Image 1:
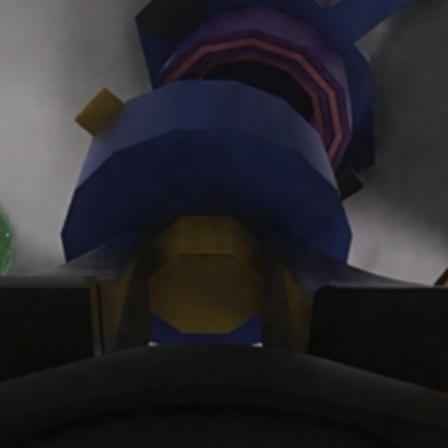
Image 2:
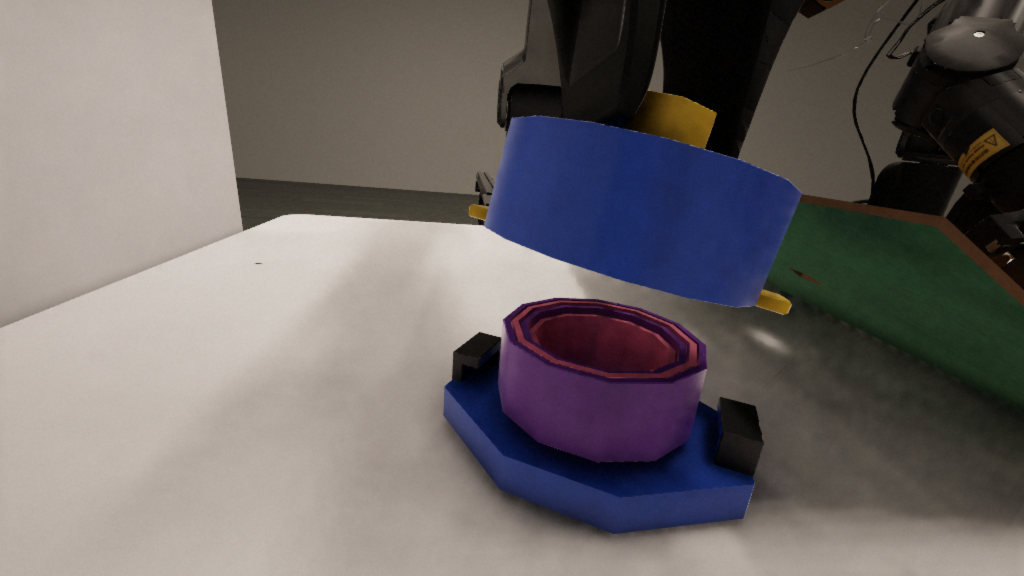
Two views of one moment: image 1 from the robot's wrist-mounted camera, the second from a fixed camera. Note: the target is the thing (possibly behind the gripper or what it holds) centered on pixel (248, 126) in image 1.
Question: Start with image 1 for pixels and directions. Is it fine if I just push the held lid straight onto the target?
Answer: No. Swing the held lid's back end 11.0 degrees left and 3.3 degrees to the far side, pivoting on its leading end. Move the held lid 5.1 mm right and 10.7 mm to the near side. Then slide it straight on.

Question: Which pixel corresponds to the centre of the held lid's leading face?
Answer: (206, 196)

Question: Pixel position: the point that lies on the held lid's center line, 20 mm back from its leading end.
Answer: (206, 241)

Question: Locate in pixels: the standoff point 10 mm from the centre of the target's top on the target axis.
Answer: (243, 142)

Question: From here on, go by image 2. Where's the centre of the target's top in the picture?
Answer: (602, 331)

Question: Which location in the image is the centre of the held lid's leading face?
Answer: (611, 258)

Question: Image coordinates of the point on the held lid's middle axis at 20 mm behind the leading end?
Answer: (635, 185)

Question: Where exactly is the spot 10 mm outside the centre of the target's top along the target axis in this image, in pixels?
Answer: (607, 301)

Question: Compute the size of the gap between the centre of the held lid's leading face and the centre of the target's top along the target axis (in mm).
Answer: 26.2

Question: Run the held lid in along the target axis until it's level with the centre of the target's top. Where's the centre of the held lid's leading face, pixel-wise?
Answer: (597, 346)

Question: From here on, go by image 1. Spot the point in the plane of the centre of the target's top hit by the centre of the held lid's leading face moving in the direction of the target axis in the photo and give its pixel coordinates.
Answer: (223, 149)
